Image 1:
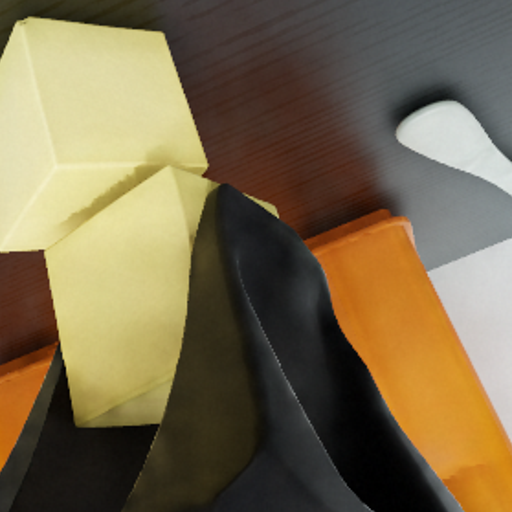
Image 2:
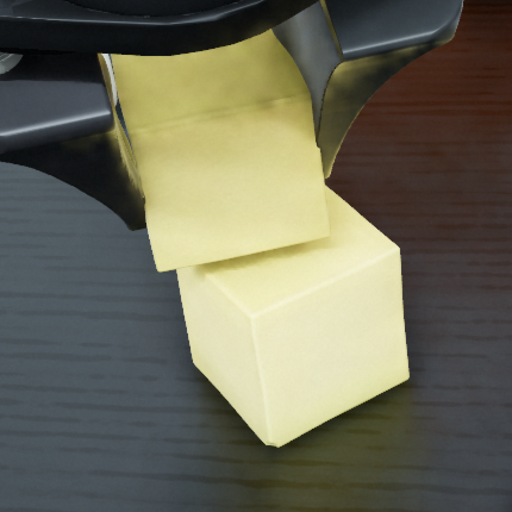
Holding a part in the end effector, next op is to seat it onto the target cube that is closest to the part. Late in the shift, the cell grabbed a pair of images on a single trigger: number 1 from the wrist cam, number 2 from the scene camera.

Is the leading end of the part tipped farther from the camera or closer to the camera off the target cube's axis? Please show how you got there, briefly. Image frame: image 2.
If it were straight, the part would be seen about 54° from end-on
It's seen about 50° from end-on
Its tail end leans 54 - 50 = 4° closer to the camera, so its leading end points farther from the camera
Final answer: farther
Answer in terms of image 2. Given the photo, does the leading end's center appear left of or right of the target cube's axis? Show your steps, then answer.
Leading end at (230, 202), target cube at (281, 238)
Gap along the axis ≈ 6.8 mm
Pushed straight on, it lands at (235, 228)
Its miss has a component of 44.0 px left
Scale that way ≈ 4.99 px/mm
Offset = 44.0 / 4.99 = 8.8 mm
Final answer: left
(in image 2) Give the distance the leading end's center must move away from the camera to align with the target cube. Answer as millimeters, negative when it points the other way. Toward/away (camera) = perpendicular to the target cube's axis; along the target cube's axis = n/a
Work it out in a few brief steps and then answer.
Image 2: leading end at (230, 202), target cube at (281, 238)
Image 1: leading end at (162, 226), target cube at (103, 212)
Let g be the gap along the axis, d the offset away from image 2's camera, and s the offset to the right in image 2
s ≈ -8.8 mm
In image 2 it looks 8.7 mm out along the axis: 0.79 g + 0.61 d + 0.01 s = 8.7
In image 1 it looks 10.5 mm across the axis (right is positive): 0.58 d - 0.81 s = 10.5
Solving: g = 6.6 mm, d = 5.8 mm
Final answer: -5.8
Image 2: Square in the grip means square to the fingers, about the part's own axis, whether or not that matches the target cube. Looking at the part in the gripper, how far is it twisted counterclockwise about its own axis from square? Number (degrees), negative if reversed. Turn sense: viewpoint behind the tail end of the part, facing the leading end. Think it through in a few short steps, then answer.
Across its leading end, its midline runs from (146, 219) to (314, 184)
Square in the fingers, that would run from (147, 222) to (313, 182)
So it's rolled about 2° clockwise
Final answer: -2
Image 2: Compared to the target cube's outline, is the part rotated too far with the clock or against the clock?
with
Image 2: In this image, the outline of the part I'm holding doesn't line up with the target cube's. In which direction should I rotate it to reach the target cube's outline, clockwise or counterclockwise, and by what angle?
Counterclockwise, 20°.
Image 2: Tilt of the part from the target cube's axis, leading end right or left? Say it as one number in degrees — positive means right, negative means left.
0
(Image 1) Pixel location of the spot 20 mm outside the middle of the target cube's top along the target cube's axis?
(128, 303)
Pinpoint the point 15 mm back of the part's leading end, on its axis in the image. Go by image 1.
(179, 295)
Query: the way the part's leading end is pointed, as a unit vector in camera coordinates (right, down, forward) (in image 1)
[-0.24, -0.80, 0.56]
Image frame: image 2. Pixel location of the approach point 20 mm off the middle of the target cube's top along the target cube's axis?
(269, 156)
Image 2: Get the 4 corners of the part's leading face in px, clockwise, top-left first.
(136, 168), (297, 135), (332, 238), (157, 275)
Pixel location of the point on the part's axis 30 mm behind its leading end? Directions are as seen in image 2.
(210, 81)
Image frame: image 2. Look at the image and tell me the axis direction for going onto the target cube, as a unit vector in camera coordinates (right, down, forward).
[0.14, 0.79, 0.60]
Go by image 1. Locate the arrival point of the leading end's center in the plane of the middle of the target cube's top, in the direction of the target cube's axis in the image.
(153, 197)
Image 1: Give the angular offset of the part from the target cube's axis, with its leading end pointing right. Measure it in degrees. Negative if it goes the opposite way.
3
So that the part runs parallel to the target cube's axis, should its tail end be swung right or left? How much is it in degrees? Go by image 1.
right, 3 degrees
